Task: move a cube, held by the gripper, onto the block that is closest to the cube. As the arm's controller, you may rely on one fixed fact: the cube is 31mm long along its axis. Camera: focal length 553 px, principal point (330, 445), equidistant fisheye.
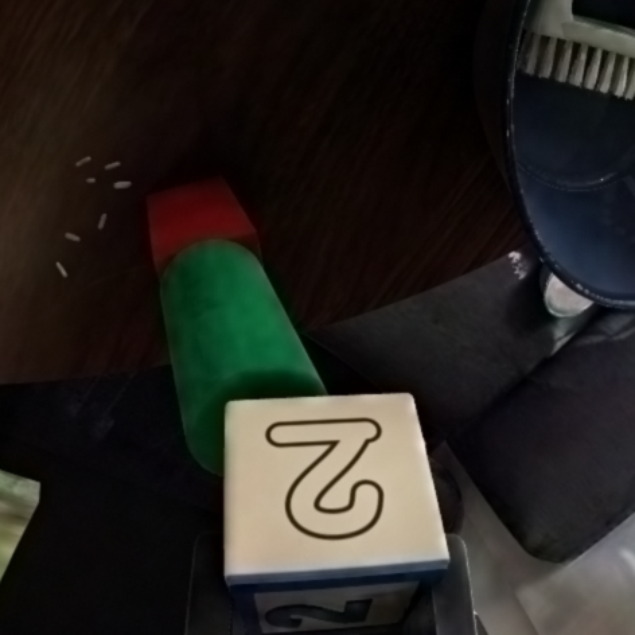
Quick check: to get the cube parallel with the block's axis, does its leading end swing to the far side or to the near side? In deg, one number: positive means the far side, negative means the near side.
8
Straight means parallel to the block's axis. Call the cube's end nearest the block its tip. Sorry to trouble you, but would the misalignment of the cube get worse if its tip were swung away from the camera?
No
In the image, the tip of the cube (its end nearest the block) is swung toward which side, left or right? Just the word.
right
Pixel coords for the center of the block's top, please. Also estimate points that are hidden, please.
(261, 429)
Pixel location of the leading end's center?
(317, 448)
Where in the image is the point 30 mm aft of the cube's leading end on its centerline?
(333, 605)
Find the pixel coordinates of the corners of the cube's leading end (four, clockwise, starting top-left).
(224, 398), (413, 390), (388, 486), (240, 494)
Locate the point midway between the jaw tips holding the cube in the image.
(330, 559)
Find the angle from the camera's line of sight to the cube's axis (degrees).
55°
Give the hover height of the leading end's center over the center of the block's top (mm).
8.8 mm
